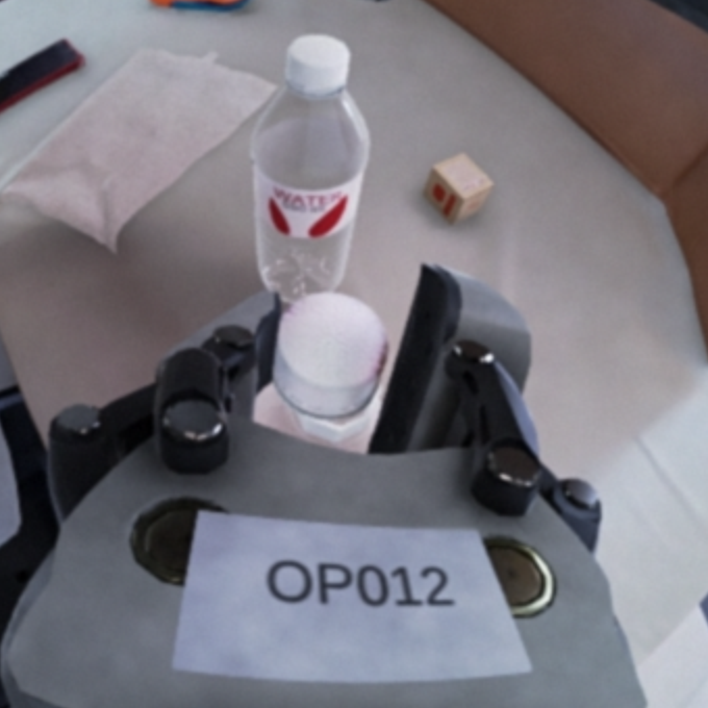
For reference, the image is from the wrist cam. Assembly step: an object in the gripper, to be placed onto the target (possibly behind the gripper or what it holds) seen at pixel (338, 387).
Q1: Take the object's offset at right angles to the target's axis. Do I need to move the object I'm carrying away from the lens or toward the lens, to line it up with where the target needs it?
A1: I need to move it toward the lens.
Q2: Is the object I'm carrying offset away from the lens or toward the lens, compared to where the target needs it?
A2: It's offset away from the lens.
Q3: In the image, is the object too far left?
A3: Yes
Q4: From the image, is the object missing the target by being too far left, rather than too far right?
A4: Yes
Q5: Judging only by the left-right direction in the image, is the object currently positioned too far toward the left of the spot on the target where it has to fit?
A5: Yes
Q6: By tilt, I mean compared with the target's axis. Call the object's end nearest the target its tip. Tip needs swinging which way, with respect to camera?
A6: Away from the camera.
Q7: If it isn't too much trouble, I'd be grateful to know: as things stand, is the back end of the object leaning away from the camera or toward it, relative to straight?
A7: Away
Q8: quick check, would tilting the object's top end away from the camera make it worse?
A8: yes
